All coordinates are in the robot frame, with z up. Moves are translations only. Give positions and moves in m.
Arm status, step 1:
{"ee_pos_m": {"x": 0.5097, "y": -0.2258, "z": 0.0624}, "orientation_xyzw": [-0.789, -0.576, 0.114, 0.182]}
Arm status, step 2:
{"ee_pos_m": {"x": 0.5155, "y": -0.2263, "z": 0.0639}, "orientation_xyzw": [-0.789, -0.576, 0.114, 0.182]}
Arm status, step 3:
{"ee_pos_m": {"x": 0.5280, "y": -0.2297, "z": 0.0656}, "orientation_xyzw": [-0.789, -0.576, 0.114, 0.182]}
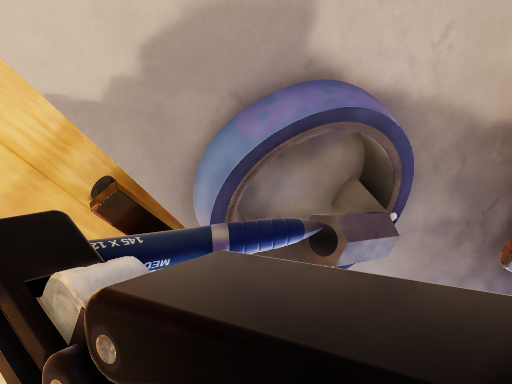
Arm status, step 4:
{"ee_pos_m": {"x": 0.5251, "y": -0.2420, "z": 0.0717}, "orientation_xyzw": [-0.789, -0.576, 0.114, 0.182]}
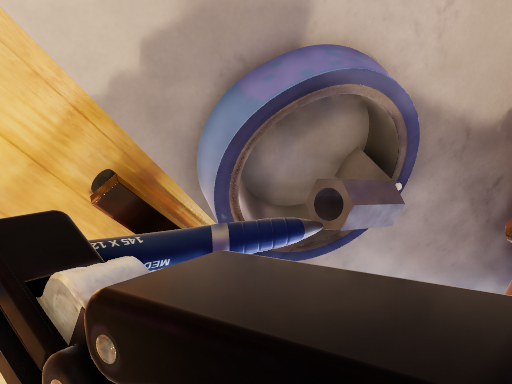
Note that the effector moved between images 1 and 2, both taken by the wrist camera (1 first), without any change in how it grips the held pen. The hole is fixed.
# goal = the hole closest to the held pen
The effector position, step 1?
{"x": 0.5097, "y": -0.2258, "z": 0.0624}
